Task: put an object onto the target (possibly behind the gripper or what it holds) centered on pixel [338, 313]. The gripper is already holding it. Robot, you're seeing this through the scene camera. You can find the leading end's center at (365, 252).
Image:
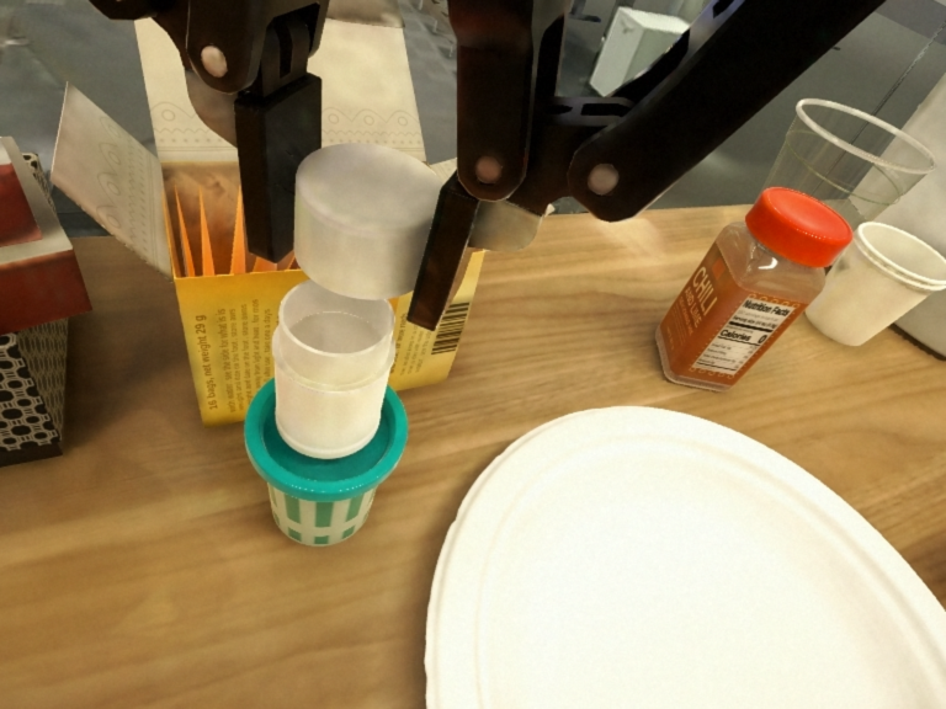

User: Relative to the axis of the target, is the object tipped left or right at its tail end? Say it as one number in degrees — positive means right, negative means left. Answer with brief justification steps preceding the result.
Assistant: Leading end at (365, 252)
20 mm back along its center line: (374, 179)
If it were straight, that would be at (373, 178)
The difference has a component of 0.7 px right
At about 4.78 px/mm, that's 0.7 / 4.78 = 0.1 mm
Its tail end leans asin(0.1 / 20) = 0° that way
Final answer: 0
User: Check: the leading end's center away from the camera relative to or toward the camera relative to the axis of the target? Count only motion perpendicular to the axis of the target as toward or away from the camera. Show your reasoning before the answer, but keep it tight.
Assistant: Leading end at (365, 252), target at (338, 313)
Gap along the axis ≈ 19.6 mm
Pushed straight on, it lands at (358, 310)
Its miss has a component of 4.3 px away from the camera
Scale that way ≈ 2.64 px/mm
Offset = 4.3 / 2.64 = 1.6 mm
Final answer: away
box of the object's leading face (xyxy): [294, 211, 431, 300]
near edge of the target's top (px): (333, 355)
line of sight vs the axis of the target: 46 degrees
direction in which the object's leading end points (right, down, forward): [-0.24, 0.65, 0.72]
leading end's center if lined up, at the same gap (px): (343, 254)
